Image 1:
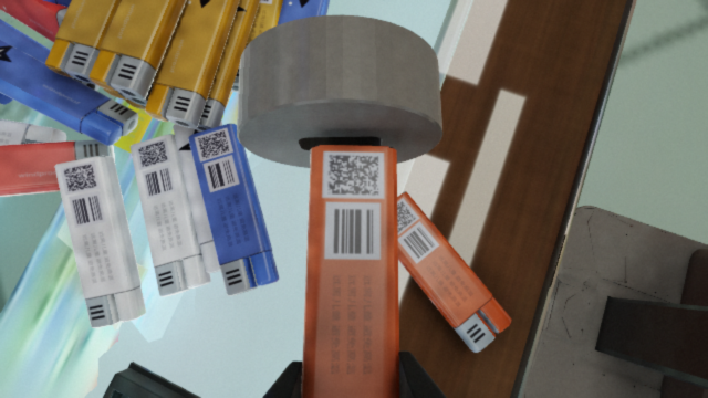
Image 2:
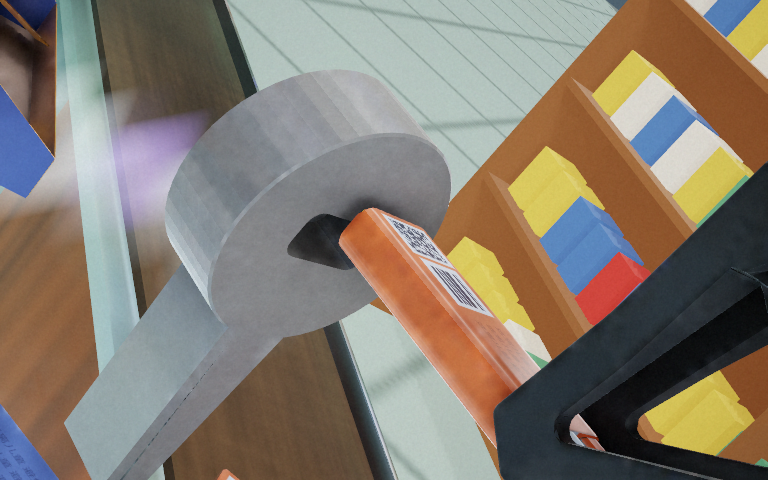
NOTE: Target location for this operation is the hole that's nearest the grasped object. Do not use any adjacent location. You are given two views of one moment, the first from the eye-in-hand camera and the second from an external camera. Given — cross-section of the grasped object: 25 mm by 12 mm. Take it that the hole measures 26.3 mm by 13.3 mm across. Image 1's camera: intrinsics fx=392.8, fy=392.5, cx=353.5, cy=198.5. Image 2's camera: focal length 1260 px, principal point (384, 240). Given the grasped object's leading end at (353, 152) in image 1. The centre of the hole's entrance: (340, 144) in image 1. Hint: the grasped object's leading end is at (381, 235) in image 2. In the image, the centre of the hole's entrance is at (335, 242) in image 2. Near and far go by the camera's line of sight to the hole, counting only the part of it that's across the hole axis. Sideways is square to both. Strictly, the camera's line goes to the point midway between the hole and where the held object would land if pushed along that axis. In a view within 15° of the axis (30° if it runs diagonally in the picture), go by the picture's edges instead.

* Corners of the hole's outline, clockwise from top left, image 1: (296, 137), (383, 136), (380, 149), (302, 151)
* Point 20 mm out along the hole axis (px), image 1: (341, 205)
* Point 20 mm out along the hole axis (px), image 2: (379, 304)
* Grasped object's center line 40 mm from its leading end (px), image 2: (479, 357)
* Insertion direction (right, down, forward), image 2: [-0.51, -0.68, 0.53]
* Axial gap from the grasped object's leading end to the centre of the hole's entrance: 5.4 mm
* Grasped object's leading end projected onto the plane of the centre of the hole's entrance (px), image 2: (369, 220)
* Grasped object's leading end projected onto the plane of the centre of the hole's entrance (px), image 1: (353, 134)

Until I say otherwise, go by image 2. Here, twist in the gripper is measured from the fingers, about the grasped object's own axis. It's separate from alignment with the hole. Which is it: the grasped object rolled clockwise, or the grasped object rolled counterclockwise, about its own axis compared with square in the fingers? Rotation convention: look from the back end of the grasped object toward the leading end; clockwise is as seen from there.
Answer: Clockwise

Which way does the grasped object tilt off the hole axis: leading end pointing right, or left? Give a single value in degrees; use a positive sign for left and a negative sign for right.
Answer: 2

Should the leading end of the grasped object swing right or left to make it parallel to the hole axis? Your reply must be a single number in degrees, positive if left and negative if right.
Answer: -2

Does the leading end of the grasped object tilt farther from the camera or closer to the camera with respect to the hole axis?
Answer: Farther

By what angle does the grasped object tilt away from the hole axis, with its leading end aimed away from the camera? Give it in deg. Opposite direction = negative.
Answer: 2

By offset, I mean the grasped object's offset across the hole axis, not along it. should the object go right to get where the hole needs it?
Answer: no

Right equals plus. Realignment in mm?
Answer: -9.4 mm

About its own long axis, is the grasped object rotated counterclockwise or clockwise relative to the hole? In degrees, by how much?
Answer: Clockwise, 3 deg

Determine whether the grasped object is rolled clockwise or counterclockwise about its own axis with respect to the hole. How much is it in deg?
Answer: Clockwise, 3 deg

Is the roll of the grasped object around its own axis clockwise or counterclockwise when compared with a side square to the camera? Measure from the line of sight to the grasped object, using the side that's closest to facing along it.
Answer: Counterclockwise
